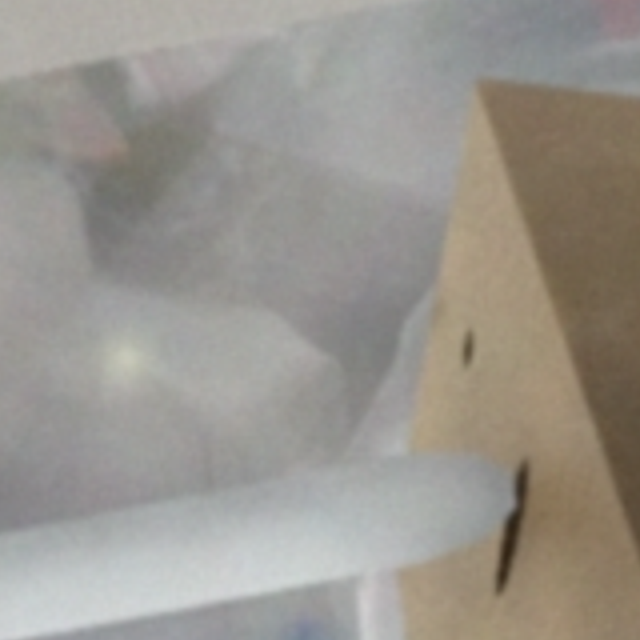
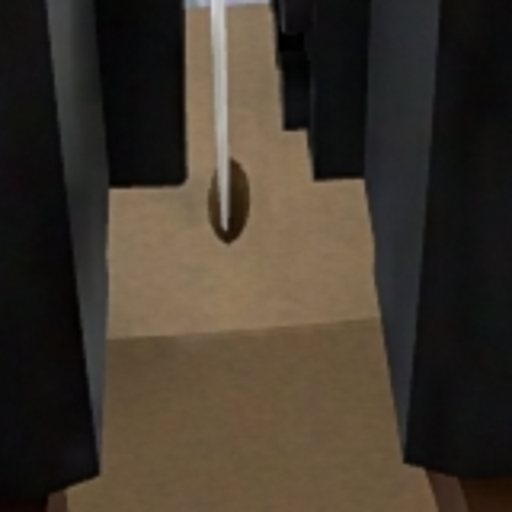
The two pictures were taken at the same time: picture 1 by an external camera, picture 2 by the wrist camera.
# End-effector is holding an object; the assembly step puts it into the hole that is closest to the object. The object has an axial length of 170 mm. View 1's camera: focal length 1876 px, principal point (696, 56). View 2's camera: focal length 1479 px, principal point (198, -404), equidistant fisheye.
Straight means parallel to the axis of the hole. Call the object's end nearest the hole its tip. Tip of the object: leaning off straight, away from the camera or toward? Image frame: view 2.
Toward

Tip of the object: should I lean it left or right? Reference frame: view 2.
Right.

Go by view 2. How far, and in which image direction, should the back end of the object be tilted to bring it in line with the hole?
1.7° to the left

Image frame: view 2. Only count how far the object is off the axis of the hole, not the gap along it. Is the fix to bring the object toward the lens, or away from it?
Away from the lens, 2.9 mm.

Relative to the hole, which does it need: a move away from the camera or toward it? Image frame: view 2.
away

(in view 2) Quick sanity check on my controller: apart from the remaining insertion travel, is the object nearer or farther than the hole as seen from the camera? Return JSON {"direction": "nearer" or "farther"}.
{"direction": "nearer"}
